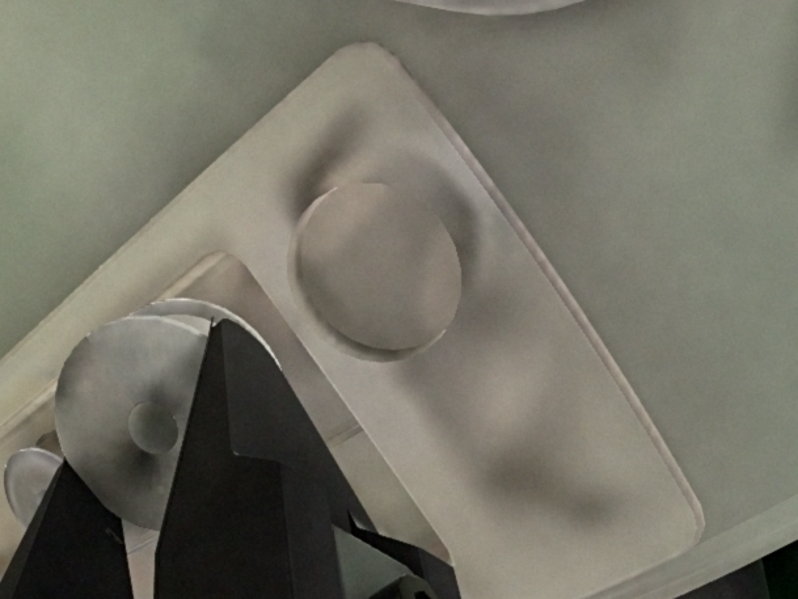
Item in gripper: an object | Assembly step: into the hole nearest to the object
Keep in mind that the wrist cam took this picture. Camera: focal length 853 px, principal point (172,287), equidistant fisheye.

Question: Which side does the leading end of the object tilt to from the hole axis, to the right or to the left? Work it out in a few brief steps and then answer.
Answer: Leading end at (189,400)
10 mm back along its center line: (154,427)
If it were straight, that would be at (144,434)
The difference has a component of 9.5 px to the right
At about 7.82 px/mm, that's 9.5 / 7.82 = 1.2 mm
Its tail end leans asin(1.2 / 10) = 7° that way, so its leading end points to the left
=> left

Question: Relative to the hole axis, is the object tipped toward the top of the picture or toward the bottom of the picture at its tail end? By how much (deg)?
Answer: up, 7 deg

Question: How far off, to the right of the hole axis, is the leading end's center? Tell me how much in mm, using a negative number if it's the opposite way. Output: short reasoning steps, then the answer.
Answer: Leading end at (189,400), hole at (371,275)
Gap along the axis ≈ 34.5 mm
Pushed straight in, it lands at (302,313)
Its miss has a component of 66.6 px to the left
Scale that way ≈ 6.24 px/mm
Offset = 66.6 / 6.24 = 10.7 mm
=> -10.7

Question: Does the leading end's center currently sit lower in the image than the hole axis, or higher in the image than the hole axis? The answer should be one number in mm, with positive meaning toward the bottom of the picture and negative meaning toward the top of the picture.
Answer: 8.2
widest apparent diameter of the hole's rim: 187 px
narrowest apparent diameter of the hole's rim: 169 px
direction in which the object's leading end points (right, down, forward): [0.41, -0.18, 0.89]
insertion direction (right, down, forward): [0.52, -0.28, 0.81]
